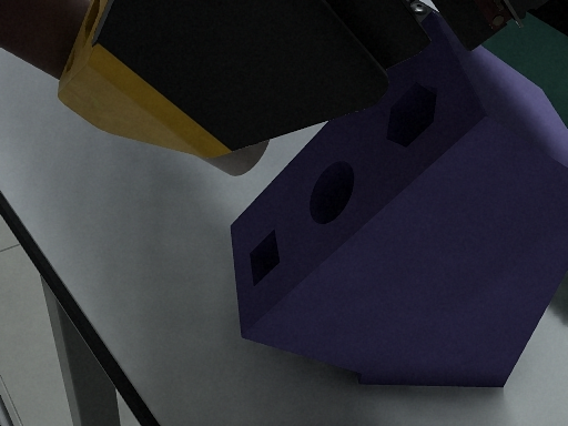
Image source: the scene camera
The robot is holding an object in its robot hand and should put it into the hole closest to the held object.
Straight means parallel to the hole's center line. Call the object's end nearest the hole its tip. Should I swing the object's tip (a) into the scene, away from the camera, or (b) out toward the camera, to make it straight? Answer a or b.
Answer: b
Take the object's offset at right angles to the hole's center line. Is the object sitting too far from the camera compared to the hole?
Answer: No
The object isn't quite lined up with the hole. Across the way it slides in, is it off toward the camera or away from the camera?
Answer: toward
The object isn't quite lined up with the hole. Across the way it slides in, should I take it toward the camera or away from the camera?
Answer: away
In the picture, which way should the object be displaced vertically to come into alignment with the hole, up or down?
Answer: Down
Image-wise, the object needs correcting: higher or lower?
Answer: Lower
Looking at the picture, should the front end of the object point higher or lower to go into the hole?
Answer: higher
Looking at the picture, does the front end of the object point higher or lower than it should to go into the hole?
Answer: lower
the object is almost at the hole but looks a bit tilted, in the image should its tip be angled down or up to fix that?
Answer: its tip should be angled up.
